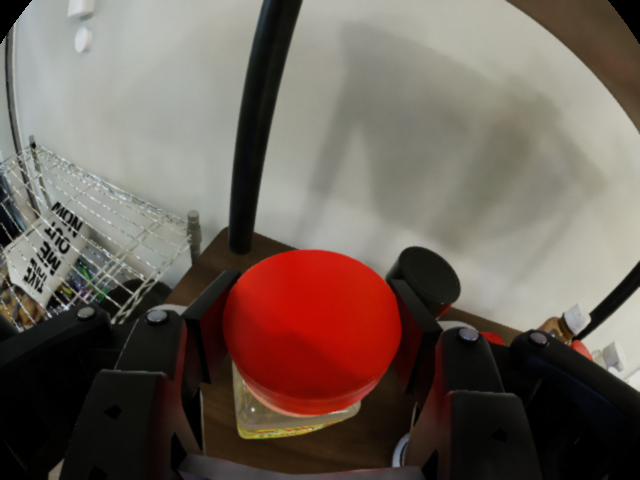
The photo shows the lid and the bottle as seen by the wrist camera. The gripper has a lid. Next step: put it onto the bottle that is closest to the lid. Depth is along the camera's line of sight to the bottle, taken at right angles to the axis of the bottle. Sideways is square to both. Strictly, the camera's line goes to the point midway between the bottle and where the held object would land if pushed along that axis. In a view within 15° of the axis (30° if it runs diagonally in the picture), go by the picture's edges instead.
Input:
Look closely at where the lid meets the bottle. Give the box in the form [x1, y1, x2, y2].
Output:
[180, 230, 430, 480]
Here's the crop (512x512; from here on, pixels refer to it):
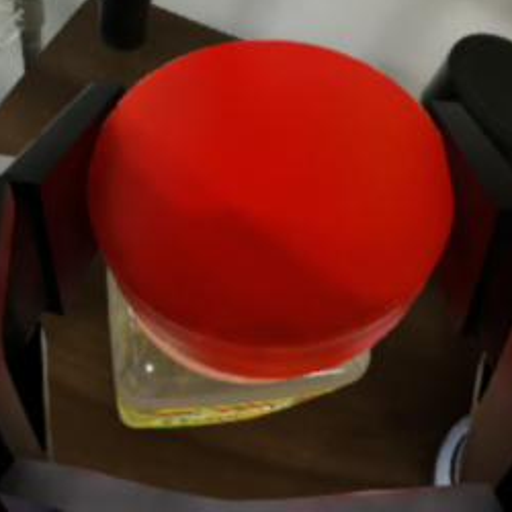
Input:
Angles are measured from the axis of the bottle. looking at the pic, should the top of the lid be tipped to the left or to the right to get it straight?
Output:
right
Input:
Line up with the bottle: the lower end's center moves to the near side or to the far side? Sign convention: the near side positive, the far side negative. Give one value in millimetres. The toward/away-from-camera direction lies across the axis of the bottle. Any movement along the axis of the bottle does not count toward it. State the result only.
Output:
-1
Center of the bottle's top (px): [248, 257]
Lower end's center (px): [268, 225]
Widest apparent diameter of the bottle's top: 256 px
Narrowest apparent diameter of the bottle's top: 226 px
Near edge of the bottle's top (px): [181, 364]
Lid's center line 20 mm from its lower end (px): [272, 160]
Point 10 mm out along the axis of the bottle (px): [260, 238]
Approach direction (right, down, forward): [-0.27, 0.71, 0.65]
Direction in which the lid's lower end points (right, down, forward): [-0.05, 0.77, 0.64]
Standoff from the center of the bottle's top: 17 mm
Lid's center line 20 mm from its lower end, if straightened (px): [302, 167]
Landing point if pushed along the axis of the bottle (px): [247, 260]
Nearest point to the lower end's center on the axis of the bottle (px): [269, 222]
